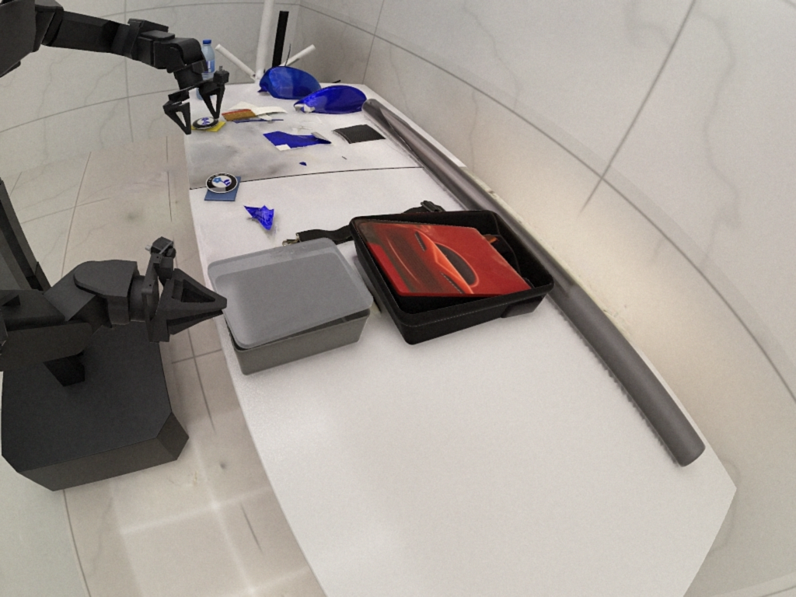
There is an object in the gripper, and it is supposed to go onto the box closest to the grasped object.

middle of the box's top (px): (290, 295)
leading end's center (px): (289, 286)
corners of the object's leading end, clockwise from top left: (204, 267), (328, 239), (375, 305), (240, 351)
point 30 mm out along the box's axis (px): (291, 281)
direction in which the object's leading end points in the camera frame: [-0.34, 0.63, 0.70]
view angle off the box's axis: 41 deg
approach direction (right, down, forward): [-0.25, 0.65, 0.72]
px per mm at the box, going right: 0.7
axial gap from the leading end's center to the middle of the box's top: 20.0 mm
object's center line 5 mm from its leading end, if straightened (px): (290, 284)
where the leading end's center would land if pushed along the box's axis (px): (289, 296)
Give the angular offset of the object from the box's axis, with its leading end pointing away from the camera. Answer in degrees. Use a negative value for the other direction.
1
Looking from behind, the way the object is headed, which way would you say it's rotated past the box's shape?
Counterclockwise.
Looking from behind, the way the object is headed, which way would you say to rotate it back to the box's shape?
Clockwise.
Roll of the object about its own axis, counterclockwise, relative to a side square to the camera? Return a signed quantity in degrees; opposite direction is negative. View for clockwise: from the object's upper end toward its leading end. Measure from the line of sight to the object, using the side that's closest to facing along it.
34
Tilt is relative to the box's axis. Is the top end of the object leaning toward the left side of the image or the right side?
Right side
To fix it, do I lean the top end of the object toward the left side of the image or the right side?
Left side
